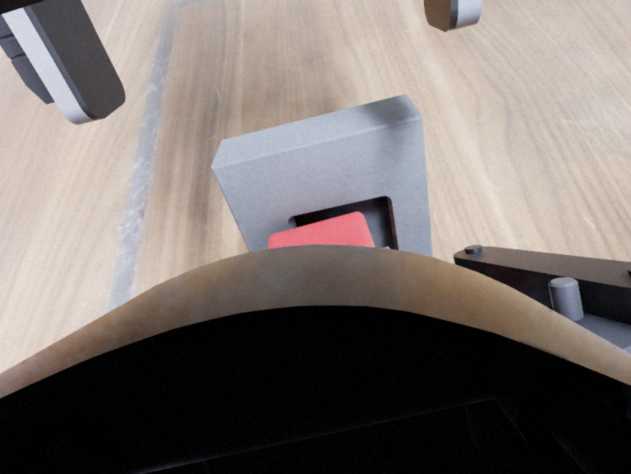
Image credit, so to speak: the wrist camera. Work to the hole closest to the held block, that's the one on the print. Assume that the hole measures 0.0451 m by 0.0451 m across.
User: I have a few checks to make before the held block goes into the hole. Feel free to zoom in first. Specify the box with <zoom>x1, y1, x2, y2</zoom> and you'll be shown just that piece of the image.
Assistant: <zoom>150, 110, 440, 400</zoom>
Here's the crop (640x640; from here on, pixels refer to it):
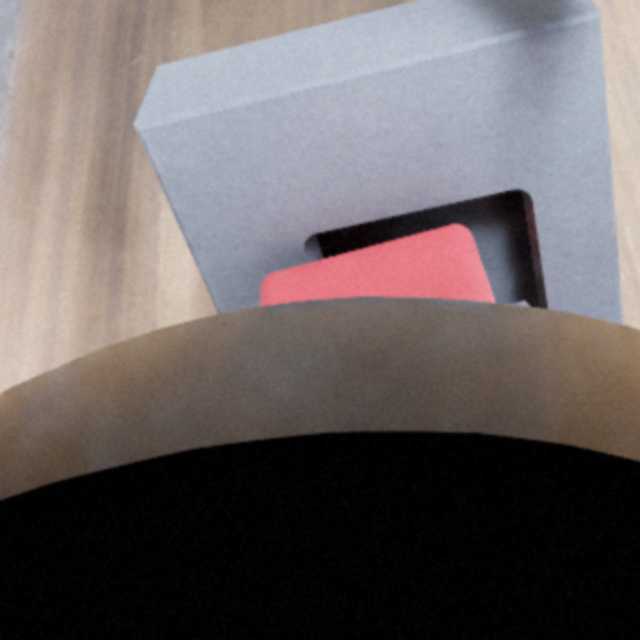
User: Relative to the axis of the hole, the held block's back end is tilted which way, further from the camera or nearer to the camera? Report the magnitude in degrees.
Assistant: 1.1 deg nearer
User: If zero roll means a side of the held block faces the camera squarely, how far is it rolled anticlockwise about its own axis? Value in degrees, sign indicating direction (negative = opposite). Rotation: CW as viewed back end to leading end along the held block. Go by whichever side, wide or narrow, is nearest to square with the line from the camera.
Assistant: 6.6
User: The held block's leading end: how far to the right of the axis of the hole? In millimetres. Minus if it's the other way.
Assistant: -10
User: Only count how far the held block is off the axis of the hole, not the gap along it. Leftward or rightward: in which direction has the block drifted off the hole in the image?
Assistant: Leftward
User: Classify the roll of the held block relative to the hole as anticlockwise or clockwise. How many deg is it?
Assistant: 1.2 deg anticlockwise
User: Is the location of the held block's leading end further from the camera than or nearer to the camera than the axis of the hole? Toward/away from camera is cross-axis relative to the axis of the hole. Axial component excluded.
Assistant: Further
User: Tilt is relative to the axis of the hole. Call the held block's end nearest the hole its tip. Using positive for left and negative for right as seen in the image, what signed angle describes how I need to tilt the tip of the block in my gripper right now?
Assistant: -2.9°
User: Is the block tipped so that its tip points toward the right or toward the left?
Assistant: Its tip points toward the left.
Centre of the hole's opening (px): (435, 302)
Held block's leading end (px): (386, 324)
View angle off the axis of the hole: 38.7 deg
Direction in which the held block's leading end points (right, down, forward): [-0.08, -0.57, 0.81]
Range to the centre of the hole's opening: 17.6 cm
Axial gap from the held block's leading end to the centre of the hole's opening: 3 mm
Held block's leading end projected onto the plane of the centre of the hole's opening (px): (385, 315)
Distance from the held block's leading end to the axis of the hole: 11 mm
